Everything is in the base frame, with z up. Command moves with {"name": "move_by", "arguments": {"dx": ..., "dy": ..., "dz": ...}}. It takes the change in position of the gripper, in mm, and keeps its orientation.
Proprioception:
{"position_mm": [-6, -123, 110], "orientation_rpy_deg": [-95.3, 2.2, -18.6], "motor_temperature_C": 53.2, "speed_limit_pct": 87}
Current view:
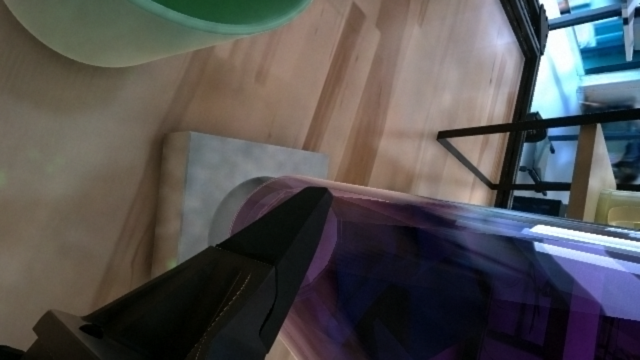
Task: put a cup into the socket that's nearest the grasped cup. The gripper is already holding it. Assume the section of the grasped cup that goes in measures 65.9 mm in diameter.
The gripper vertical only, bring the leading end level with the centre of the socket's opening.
{"name": "move_by", "arguments": {"dx": 0, "dy": 0, "dz": -28}}
